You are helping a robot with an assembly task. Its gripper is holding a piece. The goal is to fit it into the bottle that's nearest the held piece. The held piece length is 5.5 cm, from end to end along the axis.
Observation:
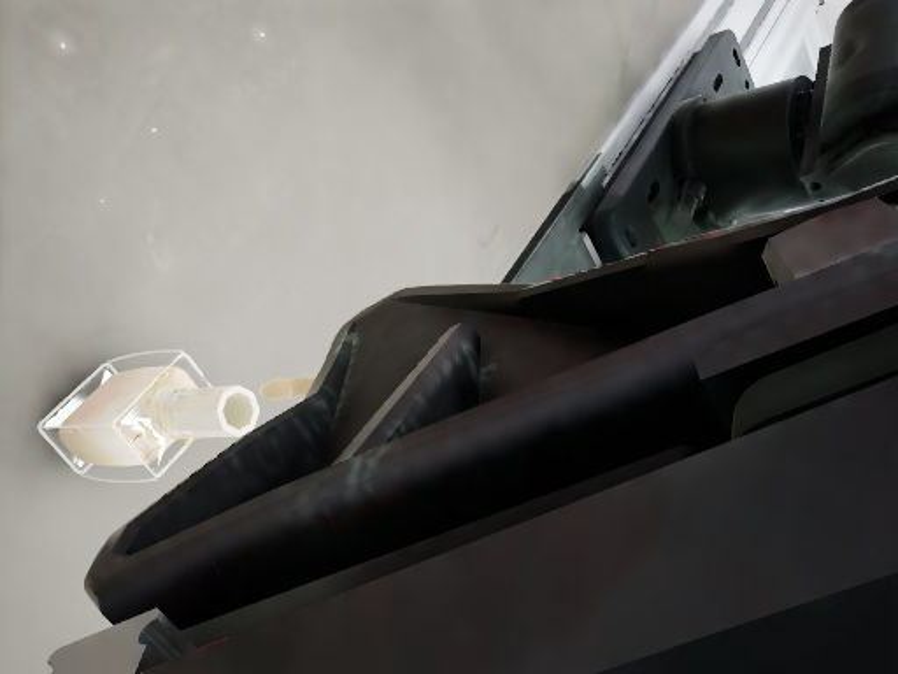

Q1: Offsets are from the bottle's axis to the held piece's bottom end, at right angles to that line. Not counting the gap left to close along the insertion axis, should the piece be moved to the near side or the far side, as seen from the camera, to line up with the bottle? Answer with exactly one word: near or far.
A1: far
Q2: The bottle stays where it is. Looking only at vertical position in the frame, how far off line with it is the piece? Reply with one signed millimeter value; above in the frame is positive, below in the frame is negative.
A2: +3.9 mm
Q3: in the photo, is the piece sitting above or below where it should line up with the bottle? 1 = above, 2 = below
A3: 1
